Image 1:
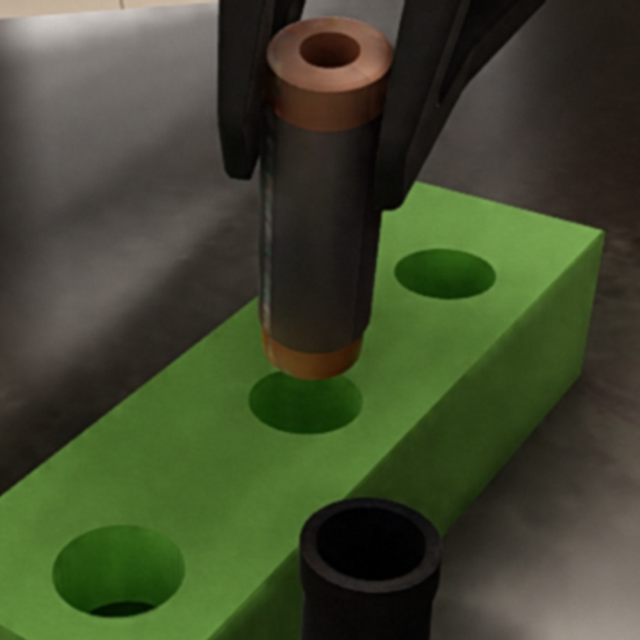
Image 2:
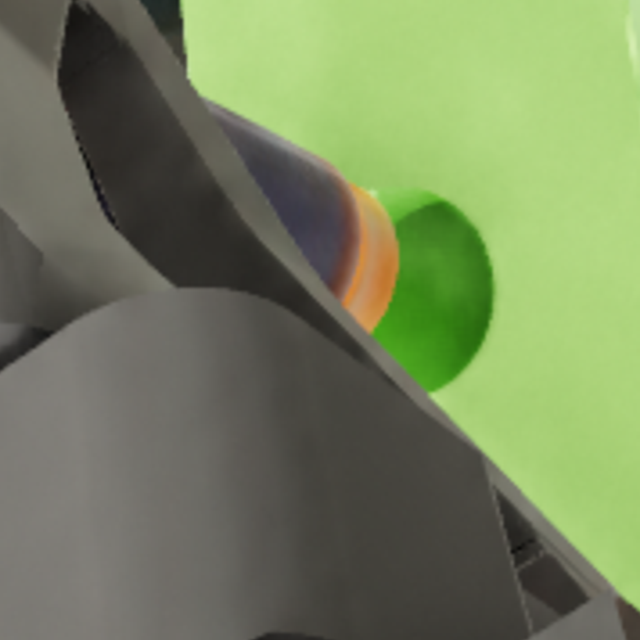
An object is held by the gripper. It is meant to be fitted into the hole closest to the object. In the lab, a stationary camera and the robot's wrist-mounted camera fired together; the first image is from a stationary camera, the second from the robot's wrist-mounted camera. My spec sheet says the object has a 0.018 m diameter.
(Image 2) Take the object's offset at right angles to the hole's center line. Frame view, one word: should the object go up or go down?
down

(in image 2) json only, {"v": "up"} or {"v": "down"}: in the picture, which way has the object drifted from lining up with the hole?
{"v": "up"}

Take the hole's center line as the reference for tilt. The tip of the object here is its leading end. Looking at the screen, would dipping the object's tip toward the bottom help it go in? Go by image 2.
No

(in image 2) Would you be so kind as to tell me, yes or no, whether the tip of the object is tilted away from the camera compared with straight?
No

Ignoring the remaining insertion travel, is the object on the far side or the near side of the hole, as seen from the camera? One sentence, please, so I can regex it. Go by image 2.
It is on the far side.
